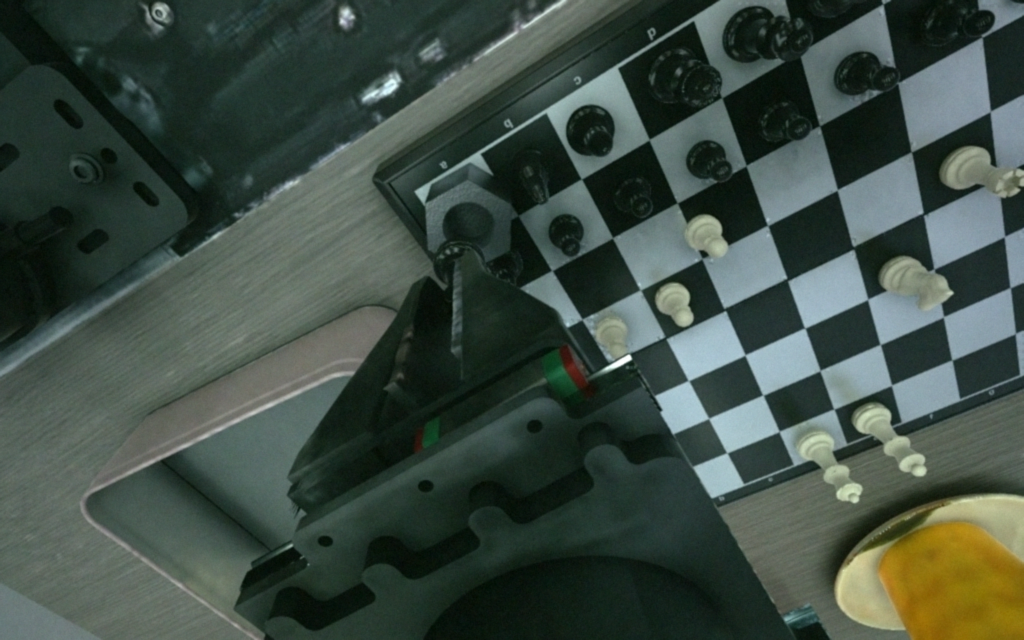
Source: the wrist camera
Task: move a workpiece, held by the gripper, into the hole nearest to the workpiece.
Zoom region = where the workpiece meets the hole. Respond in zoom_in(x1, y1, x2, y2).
zoom_in(370, 160, 540, 330)
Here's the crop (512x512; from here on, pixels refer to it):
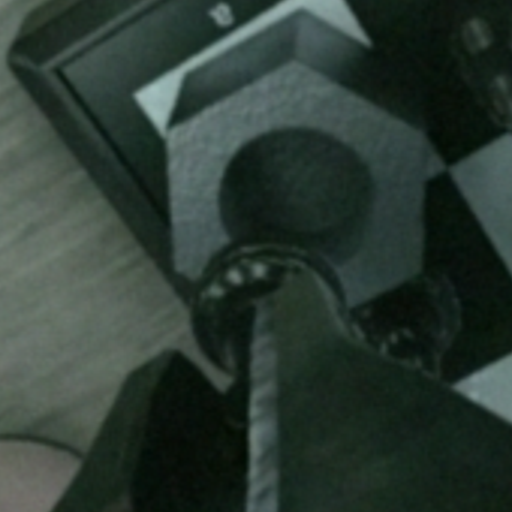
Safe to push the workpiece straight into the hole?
Not yet. Tilt the workpiece's rear end 4 degrees left and 8 degrees toward the camera, pivoting on its leading end. Shift the workpiece 2.0 mm right and 1.7 mm away from the camera. Then guide it straight in.
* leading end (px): [269, 296]
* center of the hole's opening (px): [297, 203]
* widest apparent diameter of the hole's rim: 160 px
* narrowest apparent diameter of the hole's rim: 149 px
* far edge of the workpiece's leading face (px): [262, 359]
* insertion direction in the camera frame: [-0.03, -0.51, 0.86]
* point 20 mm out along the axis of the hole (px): [291, 262]
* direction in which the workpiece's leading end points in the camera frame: [-0.08, -0.63, 0.77]
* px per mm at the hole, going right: 7.6
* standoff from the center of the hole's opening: 34.4 mm
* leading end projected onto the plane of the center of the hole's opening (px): [283, 189]
